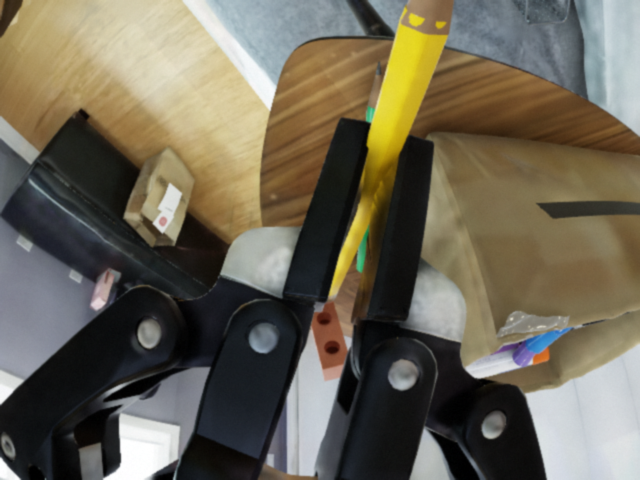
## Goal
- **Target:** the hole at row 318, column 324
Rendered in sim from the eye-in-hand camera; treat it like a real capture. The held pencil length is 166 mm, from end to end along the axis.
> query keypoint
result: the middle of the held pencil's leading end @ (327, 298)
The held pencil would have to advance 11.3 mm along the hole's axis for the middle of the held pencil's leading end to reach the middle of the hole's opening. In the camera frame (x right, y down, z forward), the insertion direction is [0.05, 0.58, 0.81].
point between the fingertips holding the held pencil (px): (377, 153)
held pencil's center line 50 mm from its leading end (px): (338, 267)
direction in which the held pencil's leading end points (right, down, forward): [-0.07, 0.41, 0.91]
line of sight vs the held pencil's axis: 15°
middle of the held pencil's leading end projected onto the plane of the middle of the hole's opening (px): (327, 307)
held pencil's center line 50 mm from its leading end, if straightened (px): (323, 245)
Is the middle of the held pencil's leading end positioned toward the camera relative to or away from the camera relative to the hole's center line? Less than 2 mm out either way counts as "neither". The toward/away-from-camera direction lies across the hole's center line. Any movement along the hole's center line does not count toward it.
away
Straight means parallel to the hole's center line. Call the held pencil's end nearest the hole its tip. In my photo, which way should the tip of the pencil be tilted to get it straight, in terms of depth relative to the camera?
Toward the camera
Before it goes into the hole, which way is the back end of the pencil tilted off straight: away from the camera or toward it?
The back end is tilted 12° toward the camera.
